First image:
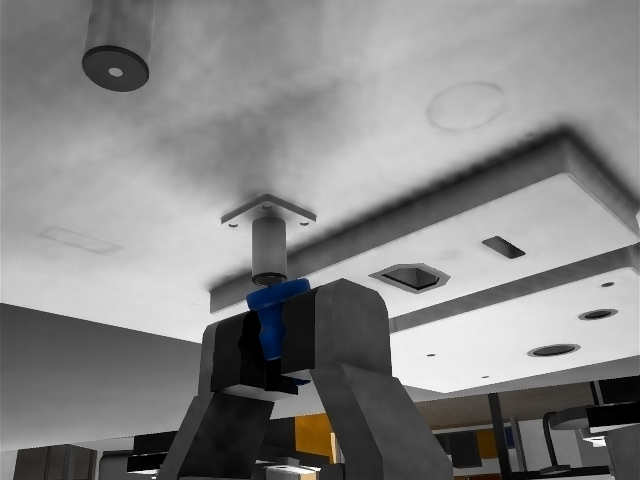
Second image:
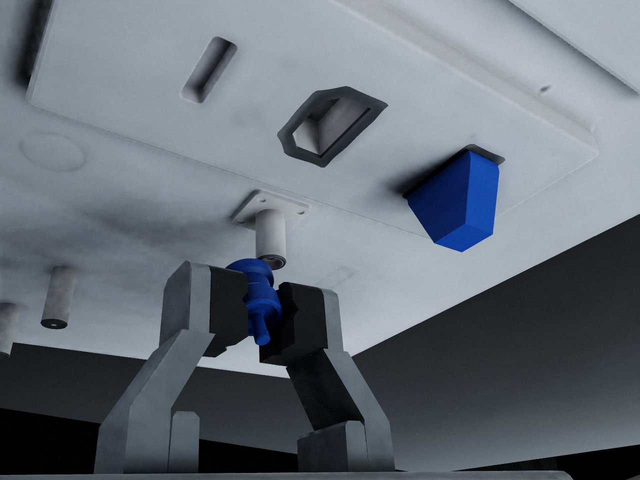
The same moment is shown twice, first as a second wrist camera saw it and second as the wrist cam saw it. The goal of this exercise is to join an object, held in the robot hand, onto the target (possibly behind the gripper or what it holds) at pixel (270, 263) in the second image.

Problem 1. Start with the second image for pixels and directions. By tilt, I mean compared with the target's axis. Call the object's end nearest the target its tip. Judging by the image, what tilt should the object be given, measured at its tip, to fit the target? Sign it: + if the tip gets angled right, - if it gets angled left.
12°
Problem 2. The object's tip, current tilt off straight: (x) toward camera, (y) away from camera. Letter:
y
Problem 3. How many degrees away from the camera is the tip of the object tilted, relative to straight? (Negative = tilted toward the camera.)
19°
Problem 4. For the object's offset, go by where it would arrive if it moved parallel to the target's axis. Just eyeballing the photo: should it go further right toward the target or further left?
It should go further right.
